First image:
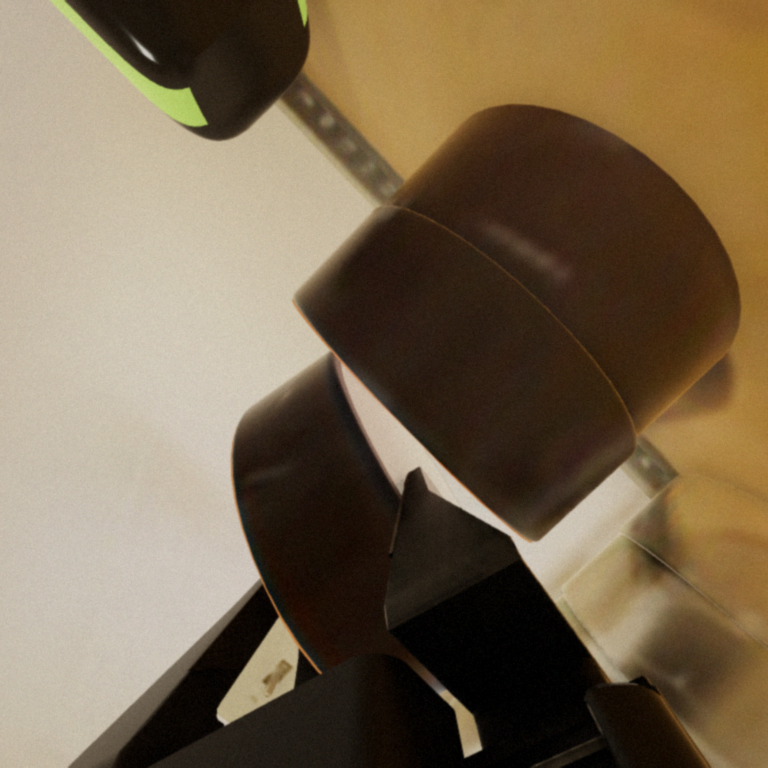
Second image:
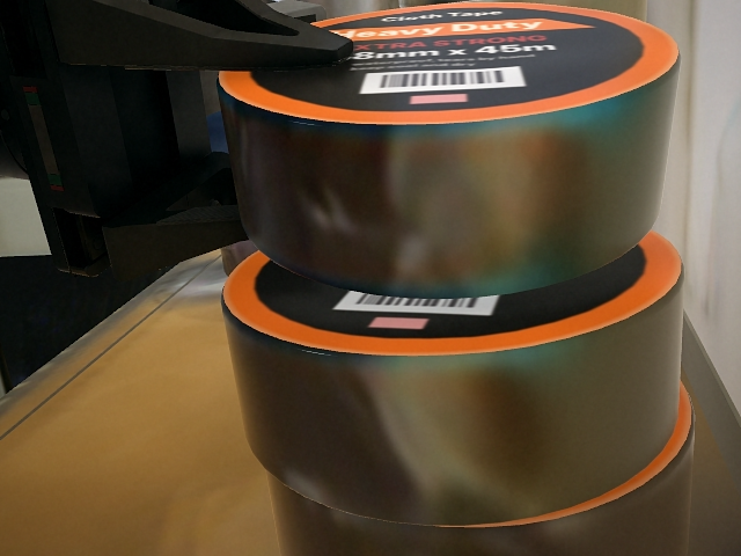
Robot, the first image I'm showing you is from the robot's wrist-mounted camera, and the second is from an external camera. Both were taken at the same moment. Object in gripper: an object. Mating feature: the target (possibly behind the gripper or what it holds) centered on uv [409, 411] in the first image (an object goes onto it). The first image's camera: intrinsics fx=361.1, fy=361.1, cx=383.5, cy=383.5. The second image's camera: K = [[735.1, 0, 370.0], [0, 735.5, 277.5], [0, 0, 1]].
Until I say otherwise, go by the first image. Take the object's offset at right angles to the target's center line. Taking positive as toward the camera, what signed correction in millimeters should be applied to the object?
+5.3 mm
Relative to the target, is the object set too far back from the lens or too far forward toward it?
Too far back from the lens, 5.3 mm.
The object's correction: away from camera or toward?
Toward the camera.
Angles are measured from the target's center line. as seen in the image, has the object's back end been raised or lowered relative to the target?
it's been raised.
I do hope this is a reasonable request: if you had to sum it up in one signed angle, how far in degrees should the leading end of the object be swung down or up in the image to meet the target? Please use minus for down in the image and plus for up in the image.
+11°
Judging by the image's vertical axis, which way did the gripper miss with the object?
Down
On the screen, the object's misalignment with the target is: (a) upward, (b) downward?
(b) downward
